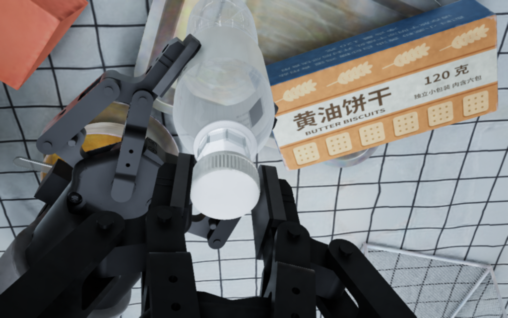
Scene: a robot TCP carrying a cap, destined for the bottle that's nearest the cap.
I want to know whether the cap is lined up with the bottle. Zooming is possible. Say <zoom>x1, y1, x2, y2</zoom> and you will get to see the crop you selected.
<zoom>150, 110, 270, 230</zoom>
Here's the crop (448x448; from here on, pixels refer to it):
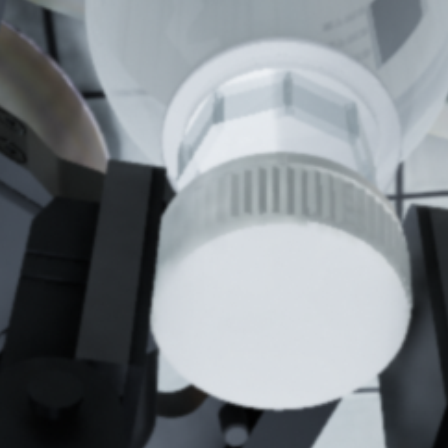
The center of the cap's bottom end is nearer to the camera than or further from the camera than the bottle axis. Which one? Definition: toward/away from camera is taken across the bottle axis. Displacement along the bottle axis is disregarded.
Further
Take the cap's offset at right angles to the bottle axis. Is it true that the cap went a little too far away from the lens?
Yes
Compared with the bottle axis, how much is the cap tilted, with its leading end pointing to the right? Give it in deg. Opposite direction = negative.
+1
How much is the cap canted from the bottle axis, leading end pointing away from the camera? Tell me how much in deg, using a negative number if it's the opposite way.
-3
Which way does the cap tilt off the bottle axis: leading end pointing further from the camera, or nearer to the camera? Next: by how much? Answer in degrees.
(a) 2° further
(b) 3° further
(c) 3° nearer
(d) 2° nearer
c
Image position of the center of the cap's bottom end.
(280, 251)
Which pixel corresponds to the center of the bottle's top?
(277, 192)
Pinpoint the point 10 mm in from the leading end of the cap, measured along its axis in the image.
(280, 308)
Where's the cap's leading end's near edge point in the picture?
(277, 149)
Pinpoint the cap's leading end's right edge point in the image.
(405, 248)
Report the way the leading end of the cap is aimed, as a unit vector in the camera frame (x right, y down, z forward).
[-0.06, -0.60, 0.80]
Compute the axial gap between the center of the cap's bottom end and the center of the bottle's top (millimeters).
9.9
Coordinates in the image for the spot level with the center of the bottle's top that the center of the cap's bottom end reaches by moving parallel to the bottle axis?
(278, 203)
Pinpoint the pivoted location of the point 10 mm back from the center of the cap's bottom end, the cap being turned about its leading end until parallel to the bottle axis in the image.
(281, 304)
